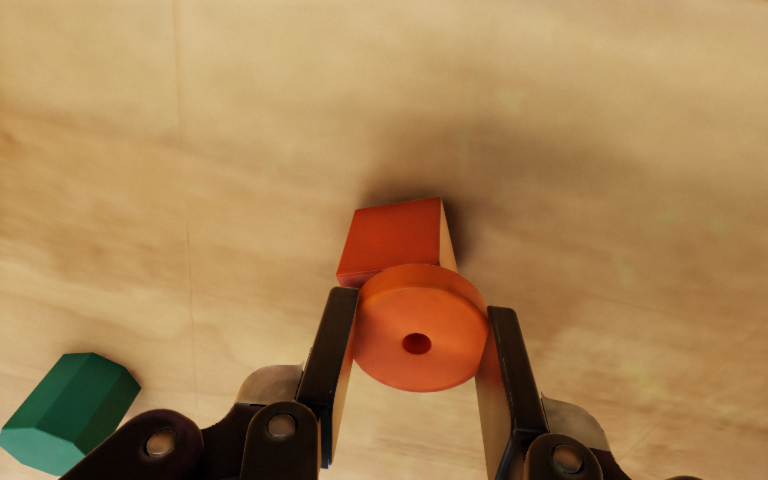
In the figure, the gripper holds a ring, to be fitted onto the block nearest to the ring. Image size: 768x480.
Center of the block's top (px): (400, 313)
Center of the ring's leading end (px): (419, 318)
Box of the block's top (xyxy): [333, 260, 461, 356]
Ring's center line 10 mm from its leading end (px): (418, 344)
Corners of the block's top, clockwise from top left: (333, 275), (439, 260), (461, 348), (368, 356)
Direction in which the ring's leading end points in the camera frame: [0.09, -0.52, 0.85]
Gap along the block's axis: 1.8 mm
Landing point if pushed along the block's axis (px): (419, 313)

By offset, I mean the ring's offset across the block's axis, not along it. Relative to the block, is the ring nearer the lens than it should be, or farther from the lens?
Nearer

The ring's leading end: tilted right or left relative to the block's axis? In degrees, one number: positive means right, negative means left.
-0.7

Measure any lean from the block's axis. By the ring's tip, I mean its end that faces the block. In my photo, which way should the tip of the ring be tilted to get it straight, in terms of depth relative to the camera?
Toward the camera

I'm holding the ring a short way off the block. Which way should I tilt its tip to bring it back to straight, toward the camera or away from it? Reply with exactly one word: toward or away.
toward
